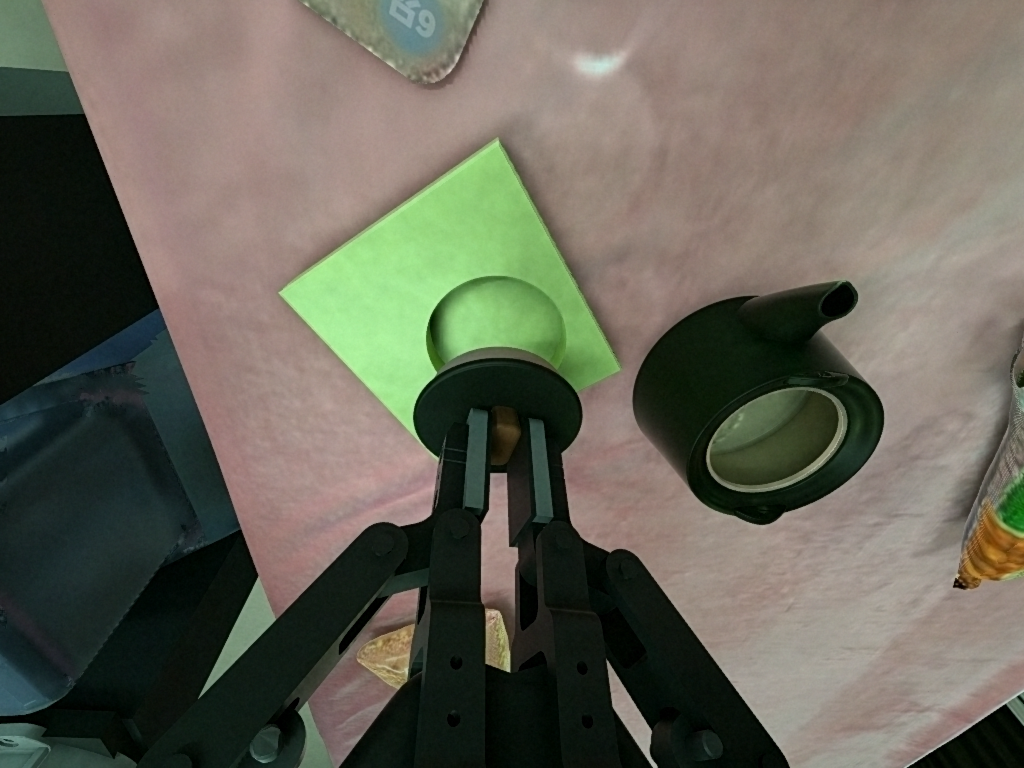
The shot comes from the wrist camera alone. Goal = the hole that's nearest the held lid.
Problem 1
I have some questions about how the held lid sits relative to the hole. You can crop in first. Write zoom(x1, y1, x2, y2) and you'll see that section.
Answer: zoom(330, 150, 670, 490)
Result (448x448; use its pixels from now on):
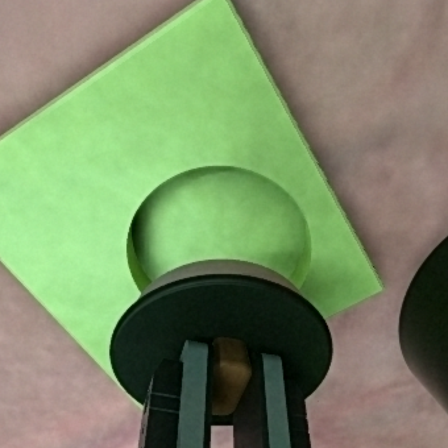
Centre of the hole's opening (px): (219, 255)
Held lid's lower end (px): (221, 326)
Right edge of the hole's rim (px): (311, 253)
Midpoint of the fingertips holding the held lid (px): (223, 390)
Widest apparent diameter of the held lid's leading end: 179 px
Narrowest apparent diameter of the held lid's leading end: 125 px
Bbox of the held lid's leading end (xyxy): [131, 257, 310, 382]
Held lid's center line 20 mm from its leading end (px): (222, 381)
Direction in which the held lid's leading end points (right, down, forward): [-0.03, -0.70, 0.72]
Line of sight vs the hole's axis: 27.4°
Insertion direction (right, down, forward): [-0.04, -0.54, 0.84]
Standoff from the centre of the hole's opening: 35.1 mm
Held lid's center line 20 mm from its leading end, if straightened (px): (222, 370)
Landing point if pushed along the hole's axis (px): (220, 268)
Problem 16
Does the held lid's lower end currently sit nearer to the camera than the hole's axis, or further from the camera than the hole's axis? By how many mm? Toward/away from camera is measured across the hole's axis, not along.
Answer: Further, 4.9 mm
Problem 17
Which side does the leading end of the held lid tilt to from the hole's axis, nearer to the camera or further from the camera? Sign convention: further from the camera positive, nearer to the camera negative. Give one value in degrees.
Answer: -11.5
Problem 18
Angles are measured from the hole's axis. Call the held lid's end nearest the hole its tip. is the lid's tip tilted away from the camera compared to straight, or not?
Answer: no
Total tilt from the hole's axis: 11.6°
